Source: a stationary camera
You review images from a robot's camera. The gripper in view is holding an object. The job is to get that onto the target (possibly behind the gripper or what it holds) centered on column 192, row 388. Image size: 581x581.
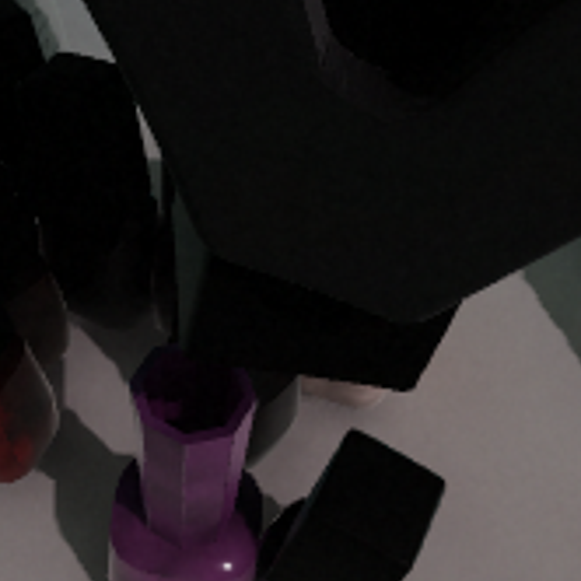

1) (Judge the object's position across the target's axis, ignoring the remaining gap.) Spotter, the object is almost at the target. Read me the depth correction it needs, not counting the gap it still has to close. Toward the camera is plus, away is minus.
-3 mm
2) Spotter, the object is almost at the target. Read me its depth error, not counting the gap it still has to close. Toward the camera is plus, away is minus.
+3 mm
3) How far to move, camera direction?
3 mm away from the camera.
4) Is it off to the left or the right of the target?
right
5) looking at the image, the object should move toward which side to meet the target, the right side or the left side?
the left side
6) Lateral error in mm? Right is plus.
9 mm
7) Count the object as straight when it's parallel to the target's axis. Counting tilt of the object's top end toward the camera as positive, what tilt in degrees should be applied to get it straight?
6°
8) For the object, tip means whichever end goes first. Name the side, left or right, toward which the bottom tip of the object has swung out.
left
